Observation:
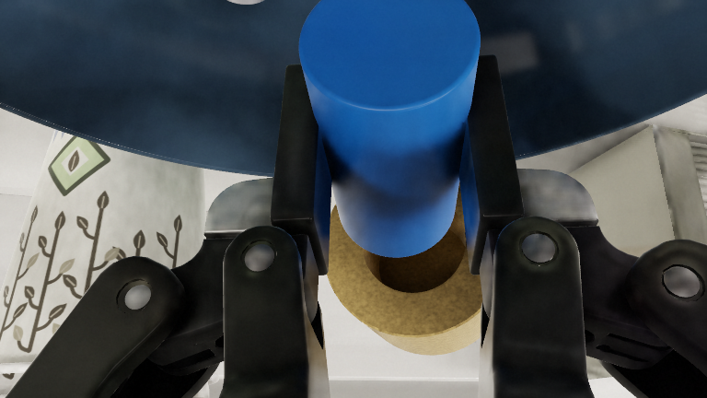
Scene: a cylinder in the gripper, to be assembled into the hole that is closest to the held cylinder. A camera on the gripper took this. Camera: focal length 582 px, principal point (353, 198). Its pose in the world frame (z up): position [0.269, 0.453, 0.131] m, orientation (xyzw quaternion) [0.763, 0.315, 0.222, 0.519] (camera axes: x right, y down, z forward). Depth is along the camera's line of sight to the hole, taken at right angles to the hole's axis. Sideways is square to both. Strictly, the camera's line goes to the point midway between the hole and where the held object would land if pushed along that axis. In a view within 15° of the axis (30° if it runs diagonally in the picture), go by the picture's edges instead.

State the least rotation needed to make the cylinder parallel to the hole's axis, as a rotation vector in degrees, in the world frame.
[3, 5, 8]
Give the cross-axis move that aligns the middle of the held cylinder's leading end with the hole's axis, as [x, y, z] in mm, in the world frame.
[0.1, 0.1, 0.4]
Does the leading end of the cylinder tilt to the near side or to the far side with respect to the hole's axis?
near side
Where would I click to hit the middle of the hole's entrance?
(413, 241)
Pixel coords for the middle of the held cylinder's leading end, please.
(396, 204)
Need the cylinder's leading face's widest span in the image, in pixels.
117 px
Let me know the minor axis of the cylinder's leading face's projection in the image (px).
104 px
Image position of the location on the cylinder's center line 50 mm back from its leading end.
(389, 77)
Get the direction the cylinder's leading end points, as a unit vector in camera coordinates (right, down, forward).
[0.09, 0.46, 0.88]
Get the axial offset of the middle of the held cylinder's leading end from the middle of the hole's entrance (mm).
31.9 mm
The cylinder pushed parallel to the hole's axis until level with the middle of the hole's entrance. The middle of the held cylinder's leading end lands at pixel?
(412, 240)
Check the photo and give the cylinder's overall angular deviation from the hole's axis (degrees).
10 deg
